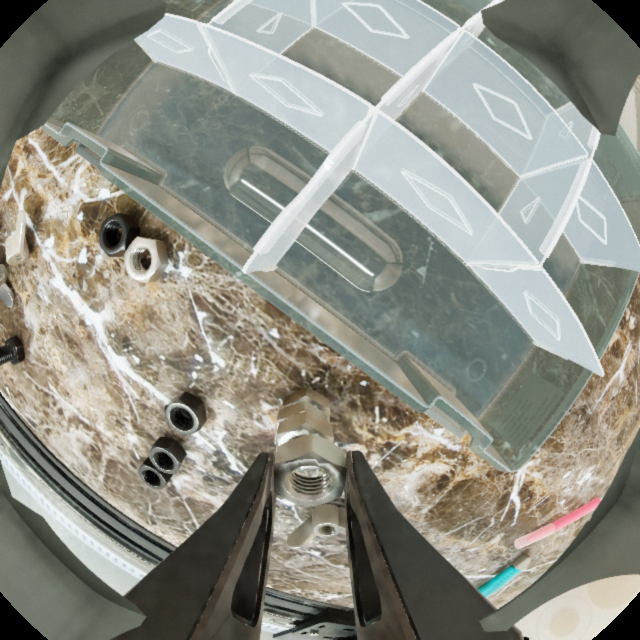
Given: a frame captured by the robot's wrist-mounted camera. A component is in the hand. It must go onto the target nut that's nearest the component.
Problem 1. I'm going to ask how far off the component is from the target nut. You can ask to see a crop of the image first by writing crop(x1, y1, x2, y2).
crop(240, 360, 390, 510)
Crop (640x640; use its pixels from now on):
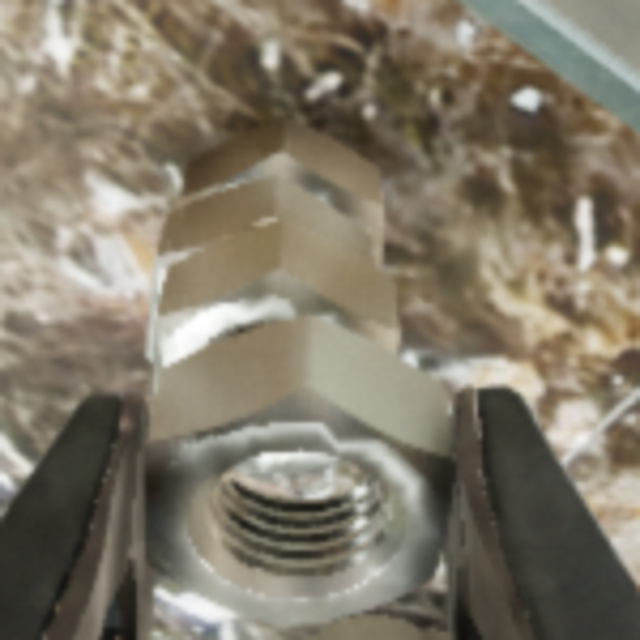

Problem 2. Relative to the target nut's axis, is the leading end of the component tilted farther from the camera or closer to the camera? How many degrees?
1° closer

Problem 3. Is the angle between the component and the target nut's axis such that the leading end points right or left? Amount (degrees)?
0°

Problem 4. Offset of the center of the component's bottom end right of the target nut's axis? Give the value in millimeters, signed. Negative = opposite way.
2.4

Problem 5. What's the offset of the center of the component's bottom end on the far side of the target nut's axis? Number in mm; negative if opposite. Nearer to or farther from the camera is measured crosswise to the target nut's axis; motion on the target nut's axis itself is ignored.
-5.9

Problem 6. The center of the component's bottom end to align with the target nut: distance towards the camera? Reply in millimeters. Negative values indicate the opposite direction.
-5.9
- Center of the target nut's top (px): (273, 390)
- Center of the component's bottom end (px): (297, 431)
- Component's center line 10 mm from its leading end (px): (296, 508)
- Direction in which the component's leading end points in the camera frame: [-0.02, -0.20, 0.98]
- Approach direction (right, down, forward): [-0.01, -0.19, 0.98]
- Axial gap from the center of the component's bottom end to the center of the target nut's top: 13.8 mm
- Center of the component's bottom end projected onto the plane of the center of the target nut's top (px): (300, 343)
